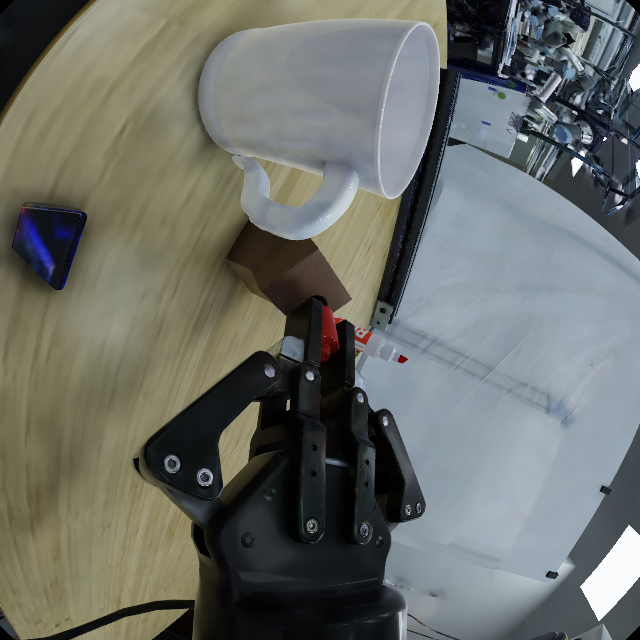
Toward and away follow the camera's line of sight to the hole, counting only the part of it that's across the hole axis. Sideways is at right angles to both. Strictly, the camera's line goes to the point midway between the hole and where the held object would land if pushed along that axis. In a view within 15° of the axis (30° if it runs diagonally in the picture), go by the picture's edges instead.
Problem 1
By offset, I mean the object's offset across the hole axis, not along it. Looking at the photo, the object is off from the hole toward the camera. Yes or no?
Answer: Yes
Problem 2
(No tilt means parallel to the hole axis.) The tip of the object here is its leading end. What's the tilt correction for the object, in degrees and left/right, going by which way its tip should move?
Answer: 19° left
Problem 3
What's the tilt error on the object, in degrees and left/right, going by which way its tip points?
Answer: 19° right
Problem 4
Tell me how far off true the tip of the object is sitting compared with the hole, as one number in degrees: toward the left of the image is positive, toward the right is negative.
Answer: -19°
